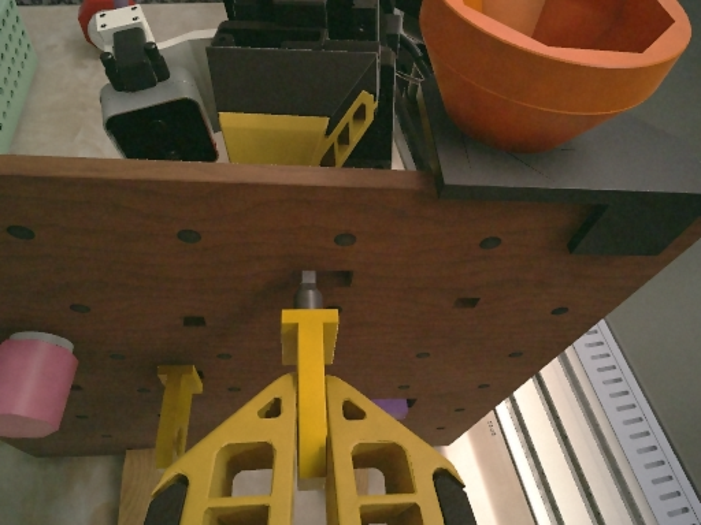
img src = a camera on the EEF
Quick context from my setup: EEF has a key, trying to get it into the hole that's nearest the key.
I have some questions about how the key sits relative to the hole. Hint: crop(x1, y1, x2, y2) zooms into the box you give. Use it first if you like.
crop(220, 195, 550, 525)
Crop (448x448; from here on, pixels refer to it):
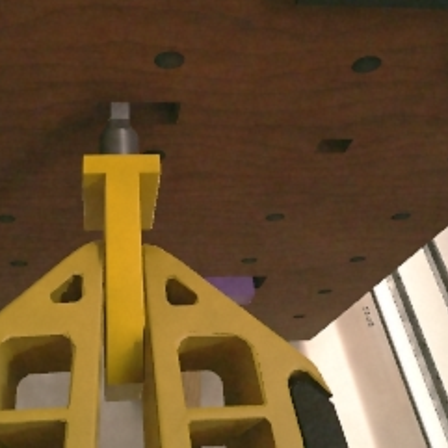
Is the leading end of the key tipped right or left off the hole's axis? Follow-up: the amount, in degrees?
Left, 1°
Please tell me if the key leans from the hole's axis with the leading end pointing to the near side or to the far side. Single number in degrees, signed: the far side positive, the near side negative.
4
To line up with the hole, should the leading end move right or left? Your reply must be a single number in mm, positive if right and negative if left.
4.3
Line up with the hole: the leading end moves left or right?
Right
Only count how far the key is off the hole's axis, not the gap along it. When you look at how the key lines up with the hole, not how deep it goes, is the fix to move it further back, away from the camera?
Yes
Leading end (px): x=118, y=123
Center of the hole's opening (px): x=138, y=112
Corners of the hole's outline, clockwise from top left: x=97, y=101, x=180, y=102, x=176, y=123, x=97, y=122
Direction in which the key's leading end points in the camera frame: [-0.07, -0.80, 0.60]
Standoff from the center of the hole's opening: 4.6 mm
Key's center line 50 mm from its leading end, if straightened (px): x=118, y=379
